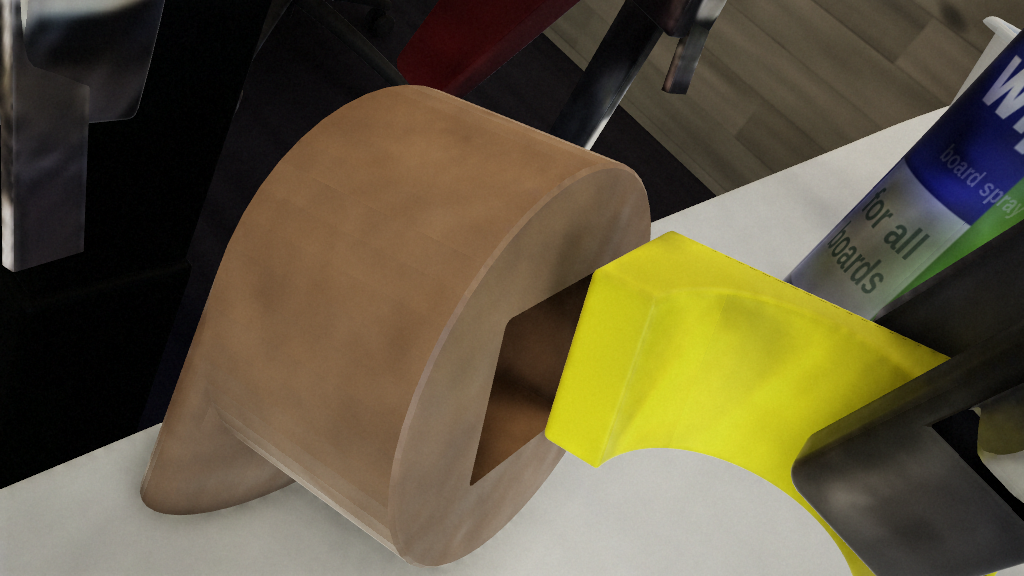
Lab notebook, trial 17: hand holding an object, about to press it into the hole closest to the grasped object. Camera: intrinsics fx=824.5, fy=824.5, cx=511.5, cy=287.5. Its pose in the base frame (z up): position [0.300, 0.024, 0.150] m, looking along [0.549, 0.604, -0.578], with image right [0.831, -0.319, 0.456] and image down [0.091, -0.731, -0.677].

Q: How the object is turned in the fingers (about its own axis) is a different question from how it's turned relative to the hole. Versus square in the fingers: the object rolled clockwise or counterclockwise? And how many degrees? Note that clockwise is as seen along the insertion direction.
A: clockwise, 12.7°
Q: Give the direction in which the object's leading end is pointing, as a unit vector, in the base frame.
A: [-0.49, 0.81, -0.33]
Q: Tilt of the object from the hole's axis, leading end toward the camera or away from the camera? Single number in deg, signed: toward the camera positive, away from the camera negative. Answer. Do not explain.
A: 1.2
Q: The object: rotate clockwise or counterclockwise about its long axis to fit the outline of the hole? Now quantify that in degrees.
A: counterclockwise, 2.6°
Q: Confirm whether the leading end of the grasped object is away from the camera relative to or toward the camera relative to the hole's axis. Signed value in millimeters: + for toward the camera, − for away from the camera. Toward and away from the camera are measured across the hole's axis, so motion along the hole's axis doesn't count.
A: 5.0
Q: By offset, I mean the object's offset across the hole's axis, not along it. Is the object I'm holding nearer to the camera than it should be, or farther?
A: It's nearer than it should be.
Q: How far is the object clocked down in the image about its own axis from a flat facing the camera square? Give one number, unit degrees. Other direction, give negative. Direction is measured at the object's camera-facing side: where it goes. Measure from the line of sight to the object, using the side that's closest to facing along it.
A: 27.3
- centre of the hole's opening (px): (541, 372)
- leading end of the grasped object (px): (607, 327)
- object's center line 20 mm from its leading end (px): (720, 384)
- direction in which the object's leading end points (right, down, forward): [-0.81, -0.41, 0.41]
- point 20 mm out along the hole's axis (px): (643, 428)
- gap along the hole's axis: 8.4 mm
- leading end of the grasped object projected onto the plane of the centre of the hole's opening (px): (564, 306)
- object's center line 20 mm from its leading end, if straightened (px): (719, 384)
